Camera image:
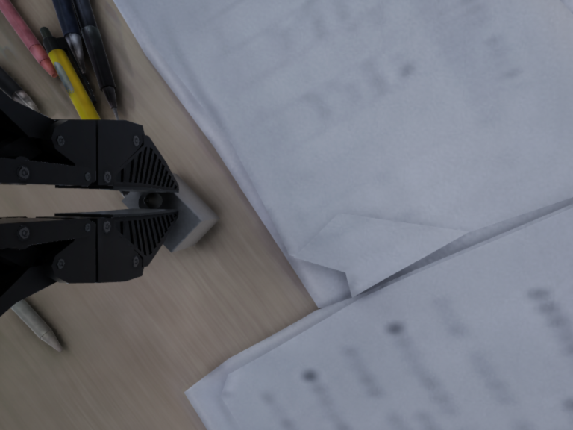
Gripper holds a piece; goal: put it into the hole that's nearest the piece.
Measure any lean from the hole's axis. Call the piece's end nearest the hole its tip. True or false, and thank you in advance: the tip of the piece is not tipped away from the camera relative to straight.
False
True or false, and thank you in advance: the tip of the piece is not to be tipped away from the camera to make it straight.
True
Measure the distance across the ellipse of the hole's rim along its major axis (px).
24 px
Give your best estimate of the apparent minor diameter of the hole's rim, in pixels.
23 px
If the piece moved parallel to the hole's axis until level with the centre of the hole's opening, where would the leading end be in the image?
(155, 200)
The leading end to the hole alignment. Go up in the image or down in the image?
Down
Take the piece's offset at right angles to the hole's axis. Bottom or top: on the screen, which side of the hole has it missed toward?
top
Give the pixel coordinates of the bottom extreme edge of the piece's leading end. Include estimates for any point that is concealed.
(154, 208)
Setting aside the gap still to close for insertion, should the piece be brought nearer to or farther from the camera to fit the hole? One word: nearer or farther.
farther
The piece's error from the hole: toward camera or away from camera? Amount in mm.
Toward camera, 4 mm.
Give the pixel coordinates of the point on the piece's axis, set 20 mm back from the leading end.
(146, 200)
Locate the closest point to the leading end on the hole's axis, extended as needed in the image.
(148, 203)
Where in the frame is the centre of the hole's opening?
(149, 203)
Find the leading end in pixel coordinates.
(154, 200)
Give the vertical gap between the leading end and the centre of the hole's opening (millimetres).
2 mm
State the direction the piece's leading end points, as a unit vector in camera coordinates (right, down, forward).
[-0.17, -0.04, 0.98]
